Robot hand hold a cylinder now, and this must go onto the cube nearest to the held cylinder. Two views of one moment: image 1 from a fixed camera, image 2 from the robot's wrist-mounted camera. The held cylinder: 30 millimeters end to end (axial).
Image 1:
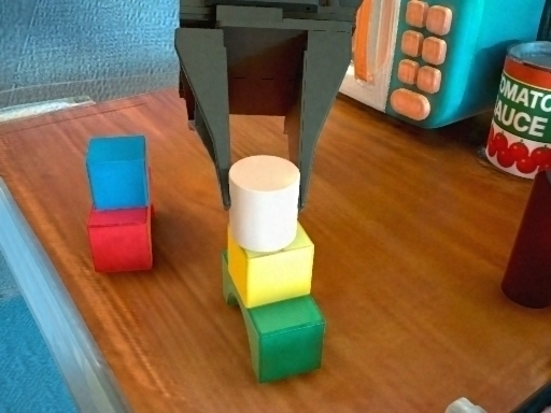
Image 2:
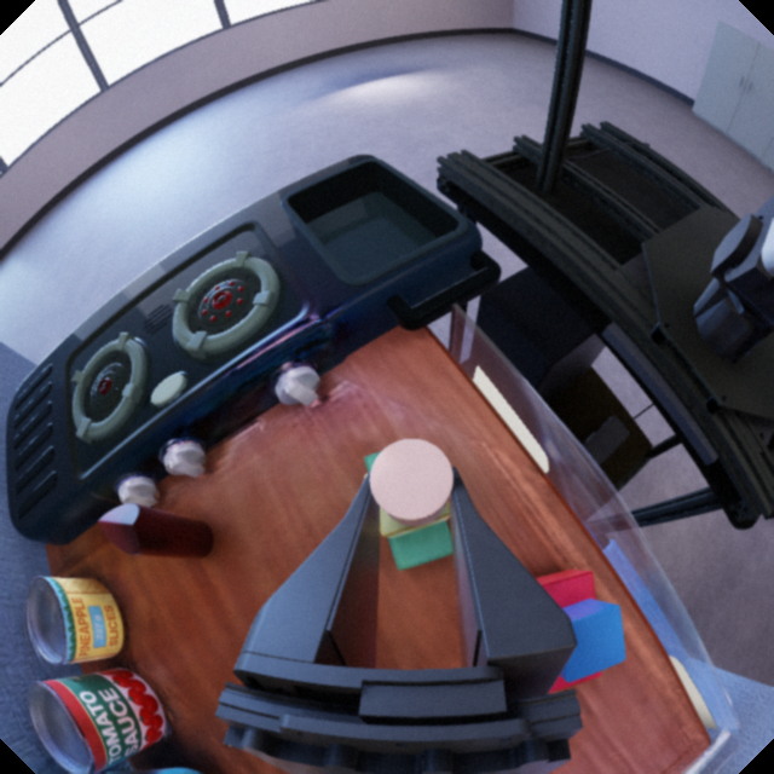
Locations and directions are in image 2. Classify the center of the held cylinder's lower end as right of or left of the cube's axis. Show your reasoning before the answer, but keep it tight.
Bottom at (414, 492), cube at (406, 494)
Gap along the axis ≈ 1.1 mm
Pushed straight on, it lands at (414, 493)
Its miss has a component of 7.7 px right
Scale that way ≈ 2.38 px/mm
Offset = 7.7 / 2.38 = 3.2 mm
Answer: Right
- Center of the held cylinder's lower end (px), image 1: (263, 231)
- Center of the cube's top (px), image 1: (270, 232)
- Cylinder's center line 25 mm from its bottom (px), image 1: (264, 182)
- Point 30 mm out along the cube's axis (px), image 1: (272, 172)
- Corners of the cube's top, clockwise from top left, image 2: (361, 474), (429, 451), (453, 514), (382, 538)
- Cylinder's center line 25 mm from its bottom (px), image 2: (411, 480)
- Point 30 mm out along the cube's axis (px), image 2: (402, 482)
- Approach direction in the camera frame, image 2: [0.11, 0.43, 0.90]
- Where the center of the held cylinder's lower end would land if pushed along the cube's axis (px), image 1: (263, 233)
